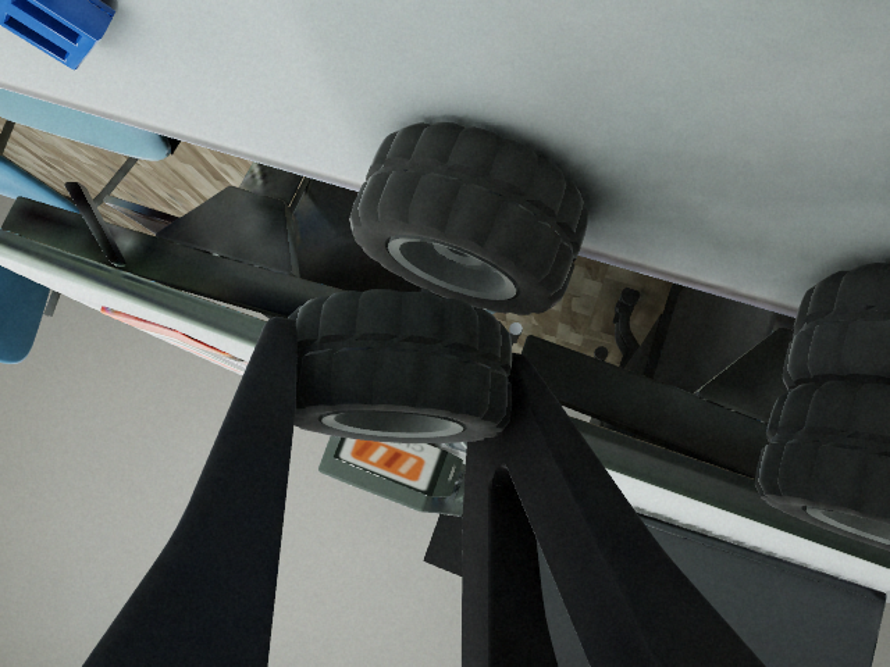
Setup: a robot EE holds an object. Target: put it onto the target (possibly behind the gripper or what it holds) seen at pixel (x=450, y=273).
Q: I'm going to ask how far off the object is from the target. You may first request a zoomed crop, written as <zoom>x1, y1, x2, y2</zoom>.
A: <zoom>260, 40, 680, 460</zoom>
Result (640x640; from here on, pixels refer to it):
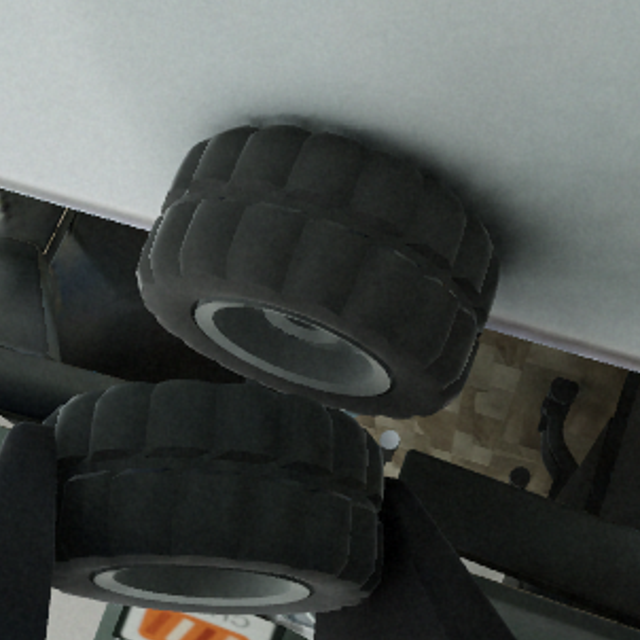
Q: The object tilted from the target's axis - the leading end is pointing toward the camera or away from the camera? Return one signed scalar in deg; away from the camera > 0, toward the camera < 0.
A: 8
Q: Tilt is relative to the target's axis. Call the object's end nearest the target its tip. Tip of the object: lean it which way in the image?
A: Right
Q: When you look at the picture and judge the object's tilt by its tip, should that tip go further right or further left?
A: The tip should go further right.
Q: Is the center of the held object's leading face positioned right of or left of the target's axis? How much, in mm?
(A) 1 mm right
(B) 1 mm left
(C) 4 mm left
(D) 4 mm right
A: C
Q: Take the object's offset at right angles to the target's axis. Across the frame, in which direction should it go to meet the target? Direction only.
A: right
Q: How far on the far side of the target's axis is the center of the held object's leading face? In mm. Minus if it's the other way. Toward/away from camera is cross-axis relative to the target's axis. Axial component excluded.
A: 3
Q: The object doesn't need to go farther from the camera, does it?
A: No, it doesn't.
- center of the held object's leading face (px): x=213, y=436
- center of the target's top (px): x=290, y=356
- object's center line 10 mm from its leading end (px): x=205, y=546
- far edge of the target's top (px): x=272, y=393
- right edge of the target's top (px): x=444, y=416
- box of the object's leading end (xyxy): [42, 371, 380, 482]
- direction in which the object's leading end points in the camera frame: [0.05, -0.95, 0.31]
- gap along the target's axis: 8 mm
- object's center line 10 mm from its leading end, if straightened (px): x=171, y=541
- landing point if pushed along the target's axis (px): x=246, y=350
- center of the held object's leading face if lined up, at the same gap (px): x=256, y=444
